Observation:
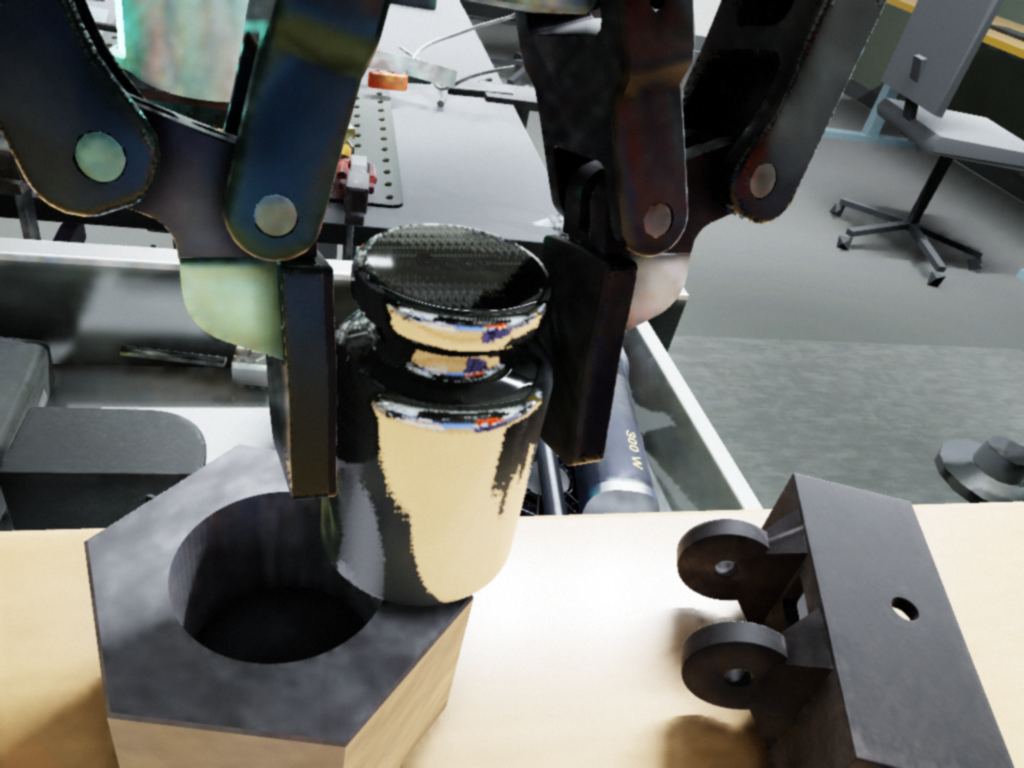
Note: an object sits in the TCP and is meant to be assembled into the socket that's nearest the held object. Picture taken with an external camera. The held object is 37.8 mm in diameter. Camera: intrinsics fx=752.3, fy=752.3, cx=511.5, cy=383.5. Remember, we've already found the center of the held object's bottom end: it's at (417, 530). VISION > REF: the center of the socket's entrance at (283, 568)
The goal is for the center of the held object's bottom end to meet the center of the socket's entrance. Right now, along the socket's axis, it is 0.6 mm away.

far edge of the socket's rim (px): (297, 491)
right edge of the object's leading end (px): (510, 534)
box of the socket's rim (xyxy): [168, 491, 388, 663]
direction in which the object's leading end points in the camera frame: [-0.17, 0.80, 0.57]
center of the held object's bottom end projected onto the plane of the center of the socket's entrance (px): (417, 532)
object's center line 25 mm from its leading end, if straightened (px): (433, 437)
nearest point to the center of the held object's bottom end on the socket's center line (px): (283, 566)
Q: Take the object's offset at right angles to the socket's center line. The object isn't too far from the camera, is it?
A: Yes, it is.
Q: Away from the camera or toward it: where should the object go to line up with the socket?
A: Toward it
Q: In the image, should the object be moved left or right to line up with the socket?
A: Left
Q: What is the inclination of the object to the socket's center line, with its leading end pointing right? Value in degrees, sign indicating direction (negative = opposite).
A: 1
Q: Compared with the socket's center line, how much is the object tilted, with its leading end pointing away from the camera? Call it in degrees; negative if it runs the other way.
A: -1
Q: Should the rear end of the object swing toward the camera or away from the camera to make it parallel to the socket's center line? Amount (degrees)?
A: toward, 1°
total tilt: 2°
